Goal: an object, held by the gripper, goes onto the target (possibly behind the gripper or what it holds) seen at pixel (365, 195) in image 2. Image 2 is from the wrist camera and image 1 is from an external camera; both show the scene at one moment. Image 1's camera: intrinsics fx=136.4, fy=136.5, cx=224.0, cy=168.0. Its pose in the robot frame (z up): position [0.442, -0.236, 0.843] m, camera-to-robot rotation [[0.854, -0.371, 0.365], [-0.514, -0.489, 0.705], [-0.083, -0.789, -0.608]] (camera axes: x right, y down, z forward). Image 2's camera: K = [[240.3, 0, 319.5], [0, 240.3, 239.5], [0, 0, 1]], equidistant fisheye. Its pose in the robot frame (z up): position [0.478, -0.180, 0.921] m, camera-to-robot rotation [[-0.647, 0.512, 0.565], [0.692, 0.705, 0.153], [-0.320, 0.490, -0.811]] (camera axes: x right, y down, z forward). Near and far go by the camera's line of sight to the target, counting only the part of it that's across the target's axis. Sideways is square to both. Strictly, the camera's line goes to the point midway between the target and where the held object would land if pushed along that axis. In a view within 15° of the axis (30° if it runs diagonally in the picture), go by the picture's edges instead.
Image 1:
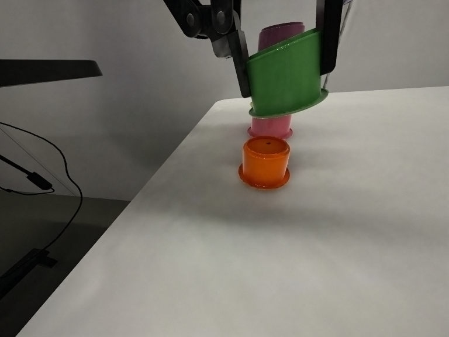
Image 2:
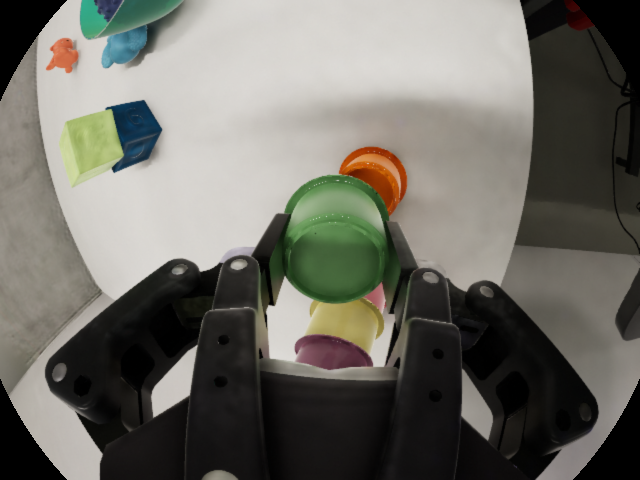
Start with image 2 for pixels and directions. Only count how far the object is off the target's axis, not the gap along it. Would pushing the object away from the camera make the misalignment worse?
Yes

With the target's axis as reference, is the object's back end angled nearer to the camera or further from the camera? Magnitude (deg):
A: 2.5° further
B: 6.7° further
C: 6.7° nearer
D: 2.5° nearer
C

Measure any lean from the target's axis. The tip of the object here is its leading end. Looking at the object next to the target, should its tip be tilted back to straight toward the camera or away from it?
Its tip should be tilted back toward the camera.

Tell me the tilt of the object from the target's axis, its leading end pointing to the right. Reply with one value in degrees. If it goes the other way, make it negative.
-12.8
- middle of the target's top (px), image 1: (266, 144)
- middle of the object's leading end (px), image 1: (284, 104)
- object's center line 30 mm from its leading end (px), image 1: (280, 57)
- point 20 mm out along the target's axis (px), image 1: (268, 121)
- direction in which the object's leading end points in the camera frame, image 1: [0.32, 0.78, 0.54]
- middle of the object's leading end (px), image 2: (336, 225)
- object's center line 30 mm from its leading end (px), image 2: (334, 258)
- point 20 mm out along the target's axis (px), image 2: (360, 207)
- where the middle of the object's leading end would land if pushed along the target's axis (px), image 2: (349, 203)
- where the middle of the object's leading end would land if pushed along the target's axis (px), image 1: (277, 140)

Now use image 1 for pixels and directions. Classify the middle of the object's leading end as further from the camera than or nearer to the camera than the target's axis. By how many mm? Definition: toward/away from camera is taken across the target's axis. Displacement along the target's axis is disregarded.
further, 8 mm

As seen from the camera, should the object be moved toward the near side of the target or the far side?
near
